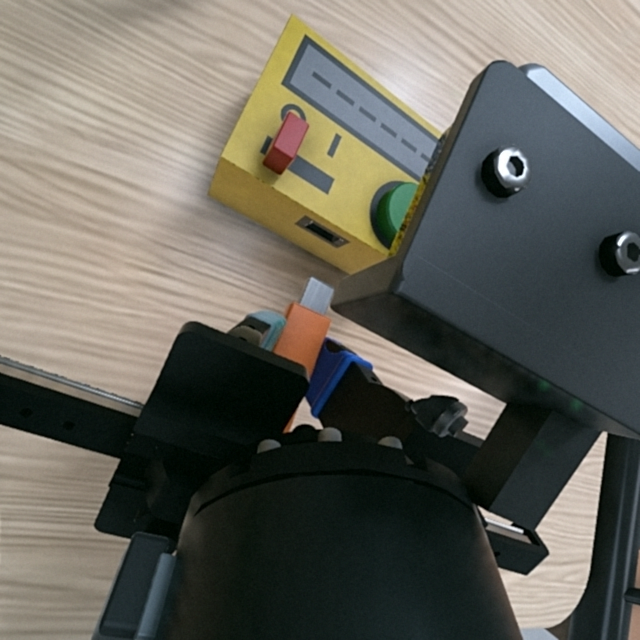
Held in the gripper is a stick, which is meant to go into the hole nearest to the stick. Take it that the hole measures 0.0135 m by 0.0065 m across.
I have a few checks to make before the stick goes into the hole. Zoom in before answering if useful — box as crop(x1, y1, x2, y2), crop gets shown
crop(210, 150, 440, 380)
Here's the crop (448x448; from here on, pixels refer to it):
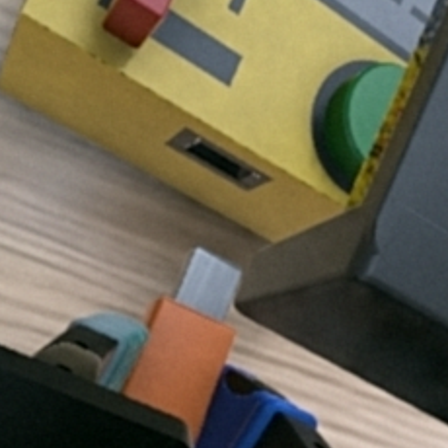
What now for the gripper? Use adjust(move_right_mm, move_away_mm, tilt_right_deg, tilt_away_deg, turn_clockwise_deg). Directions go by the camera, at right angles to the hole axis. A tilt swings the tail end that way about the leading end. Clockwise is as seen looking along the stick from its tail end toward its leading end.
adjust(-8.3, 1.2, -1, 1, 3)
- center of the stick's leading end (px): [216, 257]
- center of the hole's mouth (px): [218, 161]
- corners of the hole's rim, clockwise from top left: [185, 149], [197, 141], [251, 172], [237, 179]
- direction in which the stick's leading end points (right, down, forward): [0.36, -0.92, 0.18]
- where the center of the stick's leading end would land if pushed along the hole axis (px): [251, 173]
